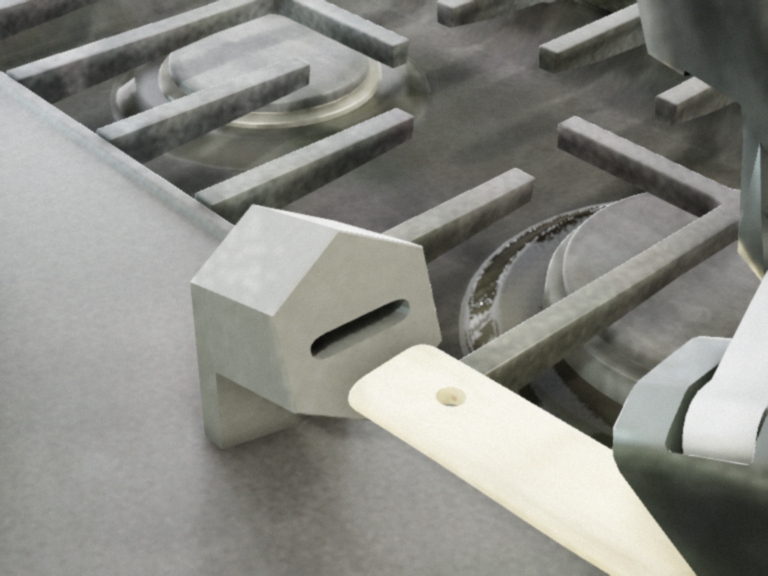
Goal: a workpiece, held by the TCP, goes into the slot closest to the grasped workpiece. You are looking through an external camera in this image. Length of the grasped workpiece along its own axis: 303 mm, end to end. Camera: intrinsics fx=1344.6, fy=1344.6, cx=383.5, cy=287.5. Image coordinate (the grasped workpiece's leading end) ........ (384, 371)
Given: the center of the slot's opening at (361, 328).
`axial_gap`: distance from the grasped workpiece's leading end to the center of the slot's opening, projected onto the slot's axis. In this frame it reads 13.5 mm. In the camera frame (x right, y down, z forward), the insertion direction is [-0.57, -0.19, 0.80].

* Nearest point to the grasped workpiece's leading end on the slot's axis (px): (396, 342)
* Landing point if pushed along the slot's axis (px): (350, 356)
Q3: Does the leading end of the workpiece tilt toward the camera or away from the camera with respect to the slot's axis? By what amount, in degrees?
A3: Toward, 20 degrees
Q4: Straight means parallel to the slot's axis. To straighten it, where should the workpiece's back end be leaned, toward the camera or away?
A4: It should be leaned toward the camera.
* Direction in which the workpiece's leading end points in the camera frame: [-0.73, -0.40, 0.55]
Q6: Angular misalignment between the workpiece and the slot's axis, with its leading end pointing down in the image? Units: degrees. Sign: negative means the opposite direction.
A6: -7
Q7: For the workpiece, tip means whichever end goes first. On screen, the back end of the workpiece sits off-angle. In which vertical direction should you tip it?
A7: Up
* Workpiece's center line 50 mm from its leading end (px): (572, 483)
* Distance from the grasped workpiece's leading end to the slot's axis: 6.7 mm
